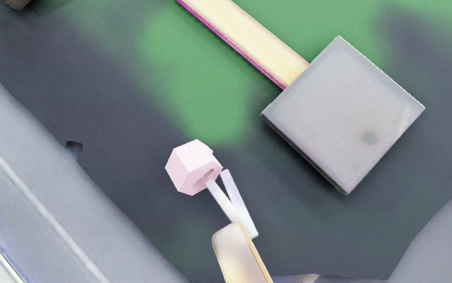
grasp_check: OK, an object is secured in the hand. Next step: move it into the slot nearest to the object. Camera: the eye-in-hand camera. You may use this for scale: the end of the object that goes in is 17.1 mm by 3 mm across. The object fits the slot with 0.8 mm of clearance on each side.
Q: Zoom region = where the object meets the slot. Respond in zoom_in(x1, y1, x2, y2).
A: zoom_in(190, 143, 330, 283)
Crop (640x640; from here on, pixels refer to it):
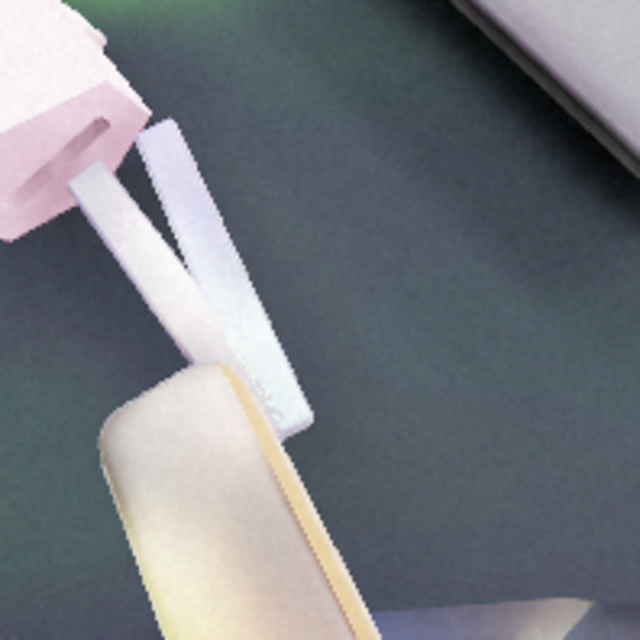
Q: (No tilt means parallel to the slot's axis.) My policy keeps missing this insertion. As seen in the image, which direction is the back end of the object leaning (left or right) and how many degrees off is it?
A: Left, 9 degrees
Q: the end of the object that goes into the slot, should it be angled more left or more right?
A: left
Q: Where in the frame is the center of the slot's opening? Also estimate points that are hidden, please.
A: [55, 165]
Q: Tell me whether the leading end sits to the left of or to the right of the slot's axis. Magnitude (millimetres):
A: Right, 8.4 mm
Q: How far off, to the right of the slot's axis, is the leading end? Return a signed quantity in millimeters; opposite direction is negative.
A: 8.4
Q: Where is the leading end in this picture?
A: [119, 148]
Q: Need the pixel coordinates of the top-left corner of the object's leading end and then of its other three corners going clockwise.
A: [60, 174], [170, 112], [175, 124], [68, 184]
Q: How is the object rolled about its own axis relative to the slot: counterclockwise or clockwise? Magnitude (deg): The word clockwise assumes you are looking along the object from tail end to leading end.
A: Clockwise, 11°
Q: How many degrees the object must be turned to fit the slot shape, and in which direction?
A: 11° counterclockwise
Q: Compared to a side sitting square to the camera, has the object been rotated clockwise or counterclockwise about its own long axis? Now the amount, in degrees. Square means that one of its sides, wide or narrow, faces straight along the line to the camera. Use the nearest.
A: Counterclockwise, 3°
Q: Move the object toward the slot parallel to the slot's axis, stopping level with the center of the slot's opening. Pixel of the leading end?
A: [106, 131]
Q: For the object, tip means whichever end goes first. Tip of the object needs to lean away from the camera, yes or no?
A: No
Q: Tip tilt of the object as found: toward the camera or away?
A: As found, the tip is tilted 9° away from the camera.
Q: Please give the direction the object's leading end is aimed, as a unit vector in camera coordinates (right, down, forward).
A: [-0.40, -0.61, 0.68]
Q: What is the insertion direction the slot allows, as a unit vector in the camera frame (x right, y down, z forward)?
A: [-0.57, -0.62, 0.54]
